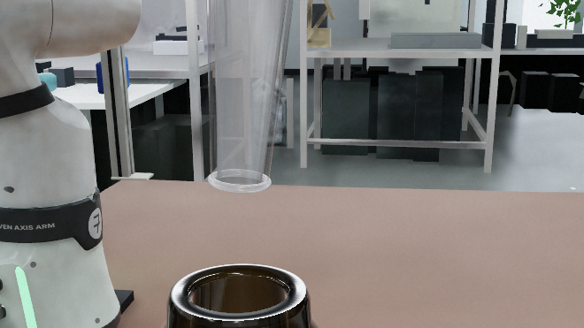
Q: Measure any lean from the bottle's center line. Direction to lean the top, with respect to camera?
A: Away from the camera.

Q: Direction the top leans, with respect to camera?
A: Toward the camera.

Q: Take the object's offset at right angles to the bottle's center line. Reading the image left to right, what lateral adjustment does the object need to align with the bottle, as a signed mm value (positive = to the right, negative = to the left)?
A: -0.7 mm

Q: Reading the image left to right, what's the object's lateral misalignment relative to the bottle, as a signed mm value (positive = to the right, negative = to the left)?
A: +0.7 mm

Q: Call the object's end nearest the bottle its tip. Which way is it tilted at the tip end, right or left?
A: left

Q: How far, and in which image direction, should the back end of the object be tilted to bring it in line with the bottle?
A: 5° to the left

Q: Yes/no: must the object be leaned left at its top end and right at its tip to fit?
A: yes
